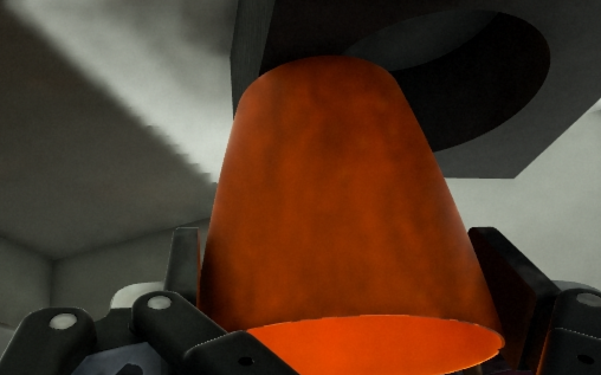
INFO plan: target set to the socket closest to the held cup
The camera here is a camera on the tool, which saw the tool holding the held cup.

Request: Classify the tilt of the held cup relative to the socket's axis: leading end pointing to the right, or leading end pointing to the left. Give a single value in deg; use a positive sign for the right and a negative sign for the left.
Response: 1
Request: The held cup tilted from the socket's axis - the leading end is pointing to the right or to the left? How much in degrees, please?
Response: 1° right
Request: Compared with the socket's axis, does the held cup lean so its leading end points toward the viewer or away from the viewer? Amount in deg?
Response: 1° away
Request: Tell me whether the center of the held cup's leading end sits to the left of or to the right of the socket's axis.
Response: left
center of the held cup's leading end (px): (317, 109)
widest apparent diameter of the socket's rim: 250 px
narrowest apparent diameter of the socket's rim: 135 px
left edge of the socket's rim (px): (308, 121)
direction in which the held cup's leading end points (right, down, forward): [-0.01, -0.91, 0.42]
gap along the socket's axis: 2.5 mm
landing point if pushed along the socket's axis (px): (316, 102)
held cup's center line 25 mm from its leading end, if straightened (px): (326, 178)
